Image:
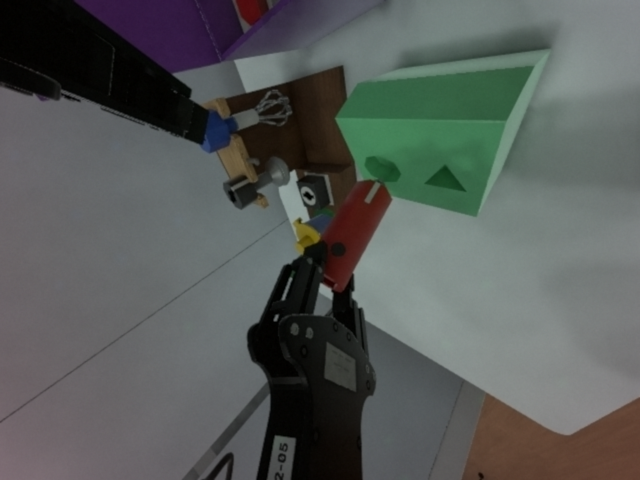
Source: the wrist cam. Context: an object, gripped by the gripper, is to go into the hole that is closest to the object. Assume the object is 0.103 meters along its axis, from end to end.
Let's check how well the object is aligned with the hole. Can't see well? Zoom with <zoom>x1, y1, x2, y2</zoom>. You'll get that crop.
<zoom>260, 110, 470, 320</zoom>
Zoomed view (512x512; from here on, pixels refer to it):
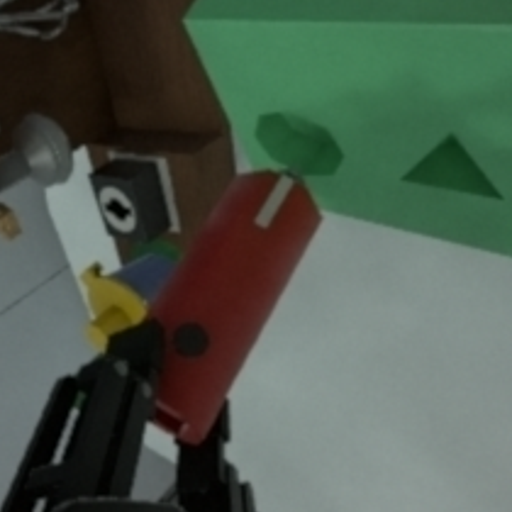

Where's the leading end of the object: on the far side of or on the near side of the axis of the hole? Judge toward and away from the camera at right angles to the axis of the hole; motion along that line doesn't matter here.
Near side

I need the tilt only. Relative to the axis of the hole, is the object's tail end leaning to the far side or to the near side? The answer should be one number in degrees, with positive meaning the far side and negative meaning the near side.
-14

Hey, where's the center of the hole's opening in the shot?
[297, 145]

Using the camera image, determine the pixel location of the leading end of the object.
[291, 178]

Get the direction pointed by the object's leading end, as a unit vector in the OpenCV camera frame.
[0.51, -0.78, 0.35]

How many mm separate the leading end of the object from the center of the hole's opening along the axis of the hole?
16.0 mm

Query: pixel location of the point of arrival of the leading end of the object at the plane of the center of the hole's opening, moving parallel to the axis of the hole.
[311, 143]
